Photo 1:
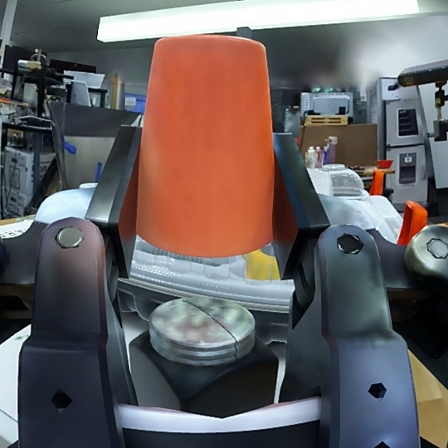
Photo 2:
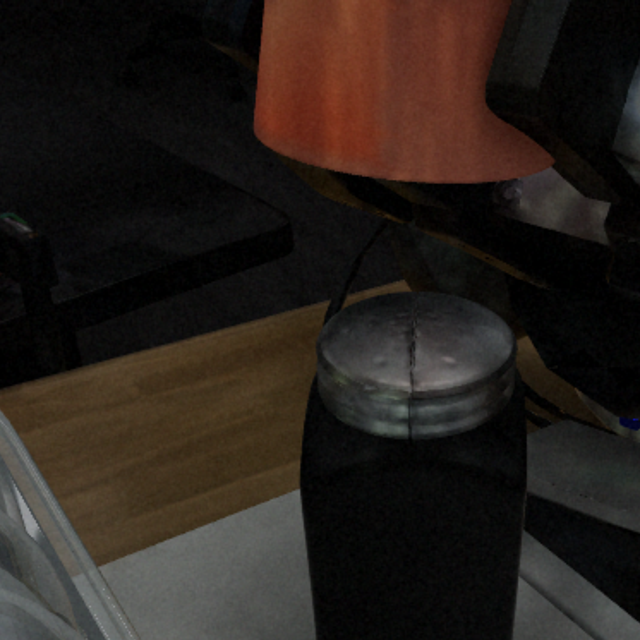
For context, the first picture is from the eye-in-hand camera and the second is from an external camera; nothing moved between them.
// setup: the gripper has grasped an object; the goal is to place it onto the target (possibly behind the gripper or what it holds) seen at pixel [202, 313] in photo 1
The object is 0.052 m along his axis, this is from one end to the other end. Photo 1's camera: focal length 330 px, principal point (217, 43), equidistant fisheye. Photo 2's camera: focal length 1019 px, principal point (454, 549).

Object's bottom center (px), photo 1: (204, 226)
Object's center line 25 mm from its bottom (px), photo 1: (206, 142)
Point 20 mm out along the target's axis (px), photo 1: (203, 255)
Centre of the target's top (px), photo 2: (421, 319)
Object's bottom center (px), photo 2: (407, 142)
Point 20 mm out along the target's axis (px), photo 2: (424, 190)
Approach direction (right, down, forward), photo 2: [-0.04, 0.76, 0.65]
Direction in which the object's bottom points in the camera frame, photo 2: [-0.11, 0.82, 0.57]
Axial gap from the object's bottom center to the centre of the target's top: 0.0276 m
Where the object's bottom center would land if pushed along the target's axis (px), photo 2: (406, 329)
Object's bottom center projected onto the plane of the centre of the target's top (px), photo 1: (202, 307)

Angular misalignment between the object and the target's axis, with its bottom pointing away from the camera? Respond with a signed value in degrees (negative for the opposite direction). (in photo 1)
7

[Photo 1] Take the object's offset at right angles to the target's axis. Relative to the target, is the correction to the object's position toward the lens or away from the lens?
Toward the lens

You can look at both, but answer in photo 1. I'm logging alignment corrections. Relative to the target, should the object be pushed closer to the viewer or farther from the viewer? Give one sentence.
It should be pushed closer to the viewer.

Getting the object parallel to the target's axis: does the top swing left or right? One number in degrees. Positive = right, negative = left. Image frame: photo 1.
0

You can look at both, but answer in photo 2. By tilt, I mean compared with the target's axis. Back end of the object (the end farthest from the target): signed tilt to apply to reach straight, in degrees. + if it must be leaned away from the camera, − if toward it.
-6°

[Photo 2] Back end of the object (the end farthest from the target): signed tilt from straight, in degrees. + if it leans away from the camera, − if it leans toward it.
6°
